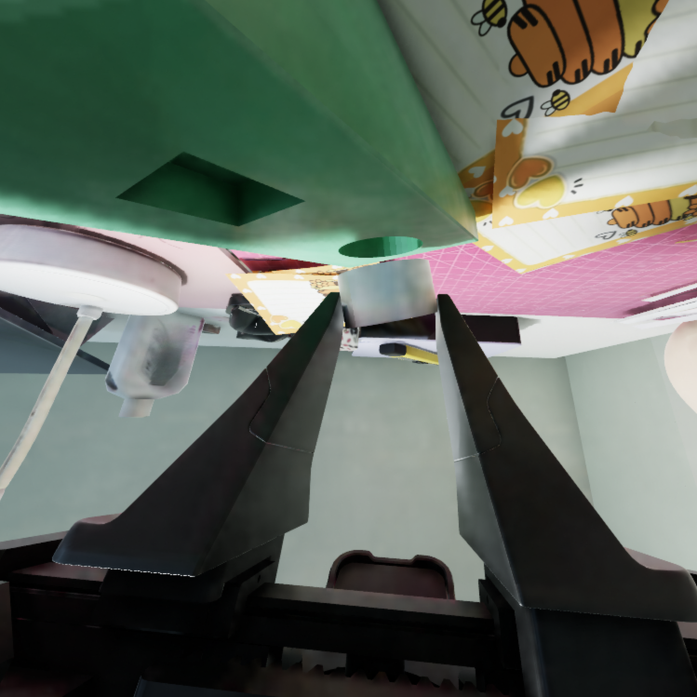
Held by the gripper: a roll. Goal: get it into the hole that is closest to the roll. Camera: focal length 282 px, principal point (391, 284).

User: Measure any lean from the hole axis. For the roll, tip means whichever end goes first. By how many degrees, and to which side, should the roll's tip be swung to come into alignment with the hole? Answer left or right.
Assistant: 4 degrees, right
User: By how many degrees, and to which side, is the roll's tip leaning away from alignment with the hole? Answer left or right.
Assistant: 4 degrees, left
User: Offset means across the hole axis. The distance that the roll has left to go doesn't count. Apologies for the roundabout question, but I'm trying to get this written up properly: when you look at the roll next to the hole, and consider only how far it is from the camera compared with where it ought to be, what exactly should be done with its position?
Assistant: Move it farther from the camera
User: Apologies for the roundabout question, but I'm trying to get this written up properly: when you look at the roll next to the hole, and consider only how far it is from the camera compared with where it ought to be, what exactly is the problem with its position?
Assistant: It's too close to the camera
